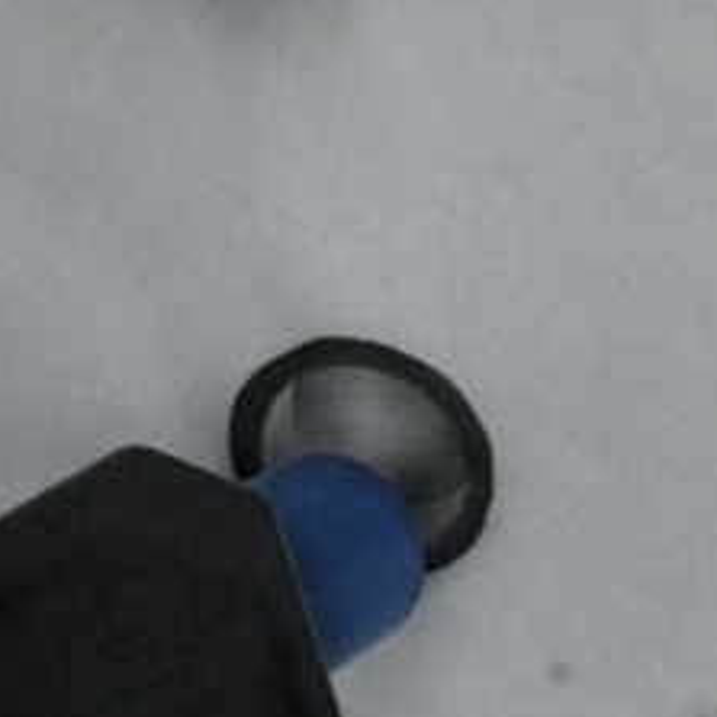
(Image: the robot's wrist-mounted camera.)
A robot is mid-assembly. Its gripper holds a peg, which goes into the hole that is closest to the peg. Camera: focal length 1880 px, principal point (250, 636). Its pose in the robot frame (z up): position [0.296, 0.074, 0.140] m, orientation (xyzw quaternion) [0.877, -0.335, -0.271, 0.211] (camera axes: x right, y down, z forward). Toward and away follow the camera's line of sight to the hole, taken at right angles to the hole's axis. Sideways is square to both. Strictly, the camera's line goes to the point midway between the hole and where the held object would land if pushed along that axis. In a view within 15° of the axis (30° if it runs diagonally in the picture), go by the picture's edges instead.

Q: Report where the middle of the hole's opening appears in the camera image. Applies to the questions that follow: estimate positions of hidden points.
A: (361, 463)

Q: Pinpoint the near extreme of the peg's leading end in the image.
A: (385, 474)

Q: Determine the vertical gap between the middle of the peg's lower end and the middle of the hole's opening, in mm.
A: 5.2

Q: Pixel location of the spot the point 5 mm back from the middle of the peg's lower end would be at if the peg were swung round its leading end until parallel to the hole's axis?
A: (318, 583)

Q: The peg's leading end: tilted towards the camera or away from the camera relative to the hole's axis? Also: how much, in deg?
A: 6° away

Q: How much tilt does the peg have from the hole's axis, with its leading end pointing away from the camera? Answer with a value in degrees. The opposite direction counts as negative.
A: 6

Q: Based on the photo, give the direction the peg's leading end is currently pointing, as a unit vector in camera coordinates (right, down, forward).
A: [0.53, -0.32, 0.79]

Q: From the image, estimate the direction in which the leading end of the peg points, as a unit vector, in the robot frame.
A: [0.00, -0.30, -0.95]

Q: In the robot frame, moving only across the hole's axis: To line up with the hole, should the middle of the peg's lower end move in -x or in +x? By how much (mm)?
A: 3.8 mm +x

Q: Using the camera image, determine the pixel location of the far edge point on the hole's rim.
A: (317, 539)

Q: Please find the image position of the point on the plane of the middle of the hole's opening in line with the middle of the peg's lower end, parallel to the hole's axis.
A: (357, 516)

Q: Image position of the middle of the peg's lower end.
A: (337, 549)

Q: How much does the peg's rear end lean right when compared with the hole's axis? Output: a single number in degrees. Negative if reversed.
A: -17

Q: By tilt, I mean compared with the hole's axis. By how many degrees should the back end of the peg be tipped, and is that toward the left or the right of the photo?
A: 17°, toward the right.

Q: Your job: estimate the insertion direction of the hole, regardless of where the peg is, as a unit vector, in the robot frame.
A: [0.00, 0.00, -1.00]

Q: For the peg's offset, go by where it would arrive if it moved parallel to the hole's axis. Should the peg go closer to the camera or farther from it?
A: Closer

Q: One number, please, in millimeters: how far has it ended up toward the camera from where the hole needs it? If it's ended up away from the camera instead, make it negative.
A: -4.6 mm

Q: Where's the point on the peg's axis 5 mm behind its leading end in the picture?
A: (305, 567)

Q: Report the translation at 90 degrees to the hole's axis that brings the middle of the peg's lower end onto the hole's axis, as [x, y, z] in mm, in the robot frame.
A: [3.8, 3.2, 0.0]

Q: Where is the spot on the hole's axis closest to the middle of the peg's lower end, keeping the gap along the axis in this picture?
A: (341, 496)

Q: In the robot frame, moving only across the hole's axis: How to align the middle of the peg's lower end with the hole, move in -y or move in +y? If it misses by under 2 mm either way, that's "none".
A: +y
